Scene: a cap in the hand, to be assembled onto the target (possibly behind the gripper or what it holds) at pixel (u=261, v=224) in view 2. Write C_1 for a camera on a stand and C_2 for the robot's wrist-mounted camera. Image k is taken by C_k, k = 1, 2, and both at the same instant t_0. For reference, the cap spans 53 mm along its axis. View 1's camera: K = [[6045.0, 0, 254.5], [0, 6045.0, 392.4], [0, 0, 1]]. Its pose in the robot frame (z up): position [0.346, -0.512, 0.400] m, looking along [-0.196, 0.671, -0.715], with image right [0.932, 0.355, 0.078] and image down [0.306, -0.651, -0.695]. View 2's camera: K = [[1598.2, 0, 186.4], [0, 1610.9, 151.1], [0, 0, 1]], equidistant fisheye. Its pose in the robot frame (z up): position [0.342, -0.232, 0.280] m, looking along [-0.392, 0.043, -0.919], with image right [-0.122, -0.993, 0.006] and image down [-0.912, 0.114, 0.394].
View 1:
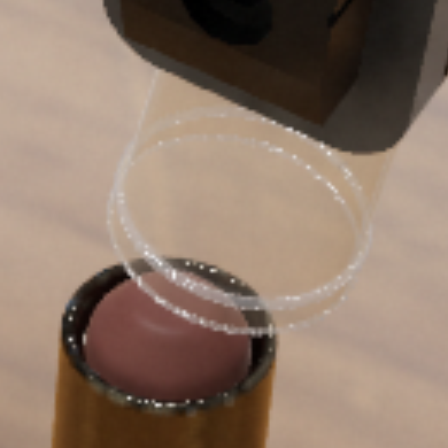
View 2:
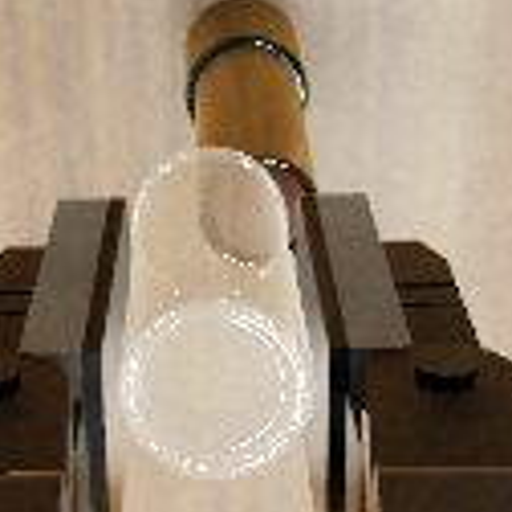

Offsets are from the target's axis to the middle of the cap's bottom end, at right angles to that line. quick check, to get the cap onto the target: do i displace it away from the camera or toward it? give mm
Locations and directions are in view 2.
away from the camera, 2 mm
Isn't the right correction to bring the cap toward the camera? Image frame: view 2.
No
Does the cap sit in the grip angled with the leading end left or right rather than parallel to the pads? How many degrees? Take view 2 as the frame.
Left, 1°
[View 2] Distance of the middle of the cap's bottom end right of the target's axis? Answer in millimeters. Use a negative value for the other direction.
-6
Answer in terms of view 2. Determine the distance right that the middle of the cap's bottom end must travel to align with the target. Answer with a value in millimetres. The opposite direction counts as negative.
6
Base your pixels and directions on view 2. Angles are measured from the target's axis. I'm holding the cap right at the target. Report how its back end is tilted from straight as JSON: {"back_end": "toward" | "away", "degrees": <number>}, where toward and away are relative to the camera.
{"back_end": "toward", "degrees": 9}
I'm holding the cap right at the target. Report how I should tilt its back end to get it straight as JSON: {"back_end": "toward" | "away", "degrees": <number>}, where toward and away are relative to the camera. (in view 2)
{"back_end": "away", "degrees": 9}
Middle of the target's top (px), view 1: [173, 299]
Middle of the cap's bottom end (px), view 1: [234, 234]
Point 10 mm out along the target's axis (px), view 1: [183, 194]
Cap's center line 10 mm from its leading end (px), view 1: [267, 139]
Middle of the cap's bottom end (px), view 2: [209, 221]
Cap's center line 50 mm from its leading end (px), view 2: [216, 381]
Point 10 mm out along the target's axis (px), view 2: [265, 262]
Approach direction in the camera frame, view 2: [-0.01, -0.39, 0.92]
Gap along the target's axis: 2 mm
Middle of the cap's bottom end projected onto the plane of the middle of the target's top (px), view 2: [209, 214]
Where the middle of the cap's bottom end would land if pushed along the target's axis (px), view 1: [232, 253]
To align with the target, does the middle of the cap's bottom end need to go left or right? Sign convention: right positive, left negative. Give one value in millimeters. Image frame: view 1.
-4
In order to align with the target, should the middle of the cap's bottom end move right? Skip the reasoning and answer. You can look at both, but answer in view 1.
No
